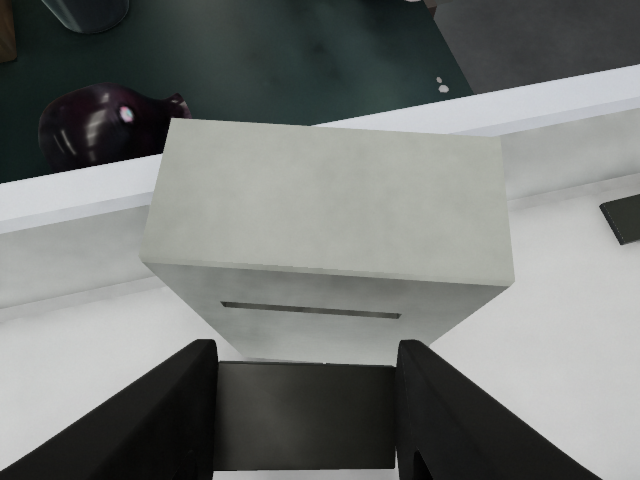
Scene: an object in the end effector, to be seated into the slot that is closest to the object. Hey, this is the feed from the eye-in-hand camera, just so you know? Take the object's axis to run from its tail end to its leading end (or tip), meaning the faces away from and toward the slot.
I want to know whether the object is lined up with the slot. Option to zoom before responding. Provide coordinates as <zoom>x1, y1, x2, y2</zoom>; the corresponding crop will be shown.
<zoom>190, 170, 500, 480</zoom>
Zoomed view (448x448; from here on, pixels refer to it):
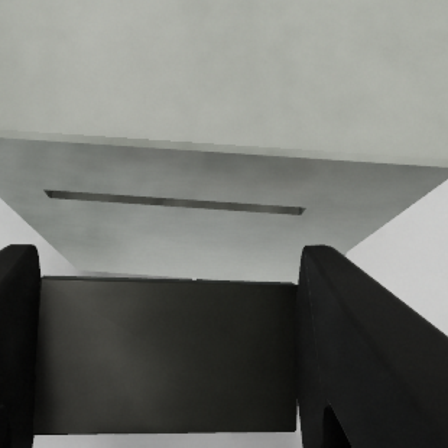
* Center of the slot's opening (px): (174, 202)
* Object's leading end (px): (172, 280)
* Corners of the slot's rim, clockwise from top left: (42, 189), (306, 207), (300, 215), (49, 198)
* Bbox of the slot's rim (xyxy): [42, 189, 306, 215]
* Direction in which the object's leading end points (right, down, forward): [0.05, -0.99, 0.16]
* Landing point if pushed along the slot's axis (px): (178, 203)
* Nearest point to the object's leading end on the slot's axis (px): (168, 279)
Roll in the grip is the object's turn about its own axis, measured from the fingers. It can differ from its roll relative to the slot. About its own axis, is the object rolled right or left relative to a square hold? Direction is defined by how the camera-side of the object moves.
Right
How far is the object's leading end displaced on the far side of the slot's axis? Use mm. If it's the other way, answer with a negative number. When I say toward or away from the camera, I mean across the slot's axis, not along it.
0.0
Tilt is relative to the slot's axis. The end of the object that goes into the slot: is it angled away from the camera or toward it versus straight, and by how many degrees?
Toward the camera, 13°
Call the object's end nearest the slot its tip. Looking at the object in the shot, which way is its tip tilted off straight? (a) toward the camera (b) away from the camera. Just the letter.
a
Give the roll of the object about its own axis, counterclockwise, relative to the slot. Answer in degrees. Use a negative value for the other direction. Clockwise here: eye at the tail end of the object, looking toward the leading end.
-11
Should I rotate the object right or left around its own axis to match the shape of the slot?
Left
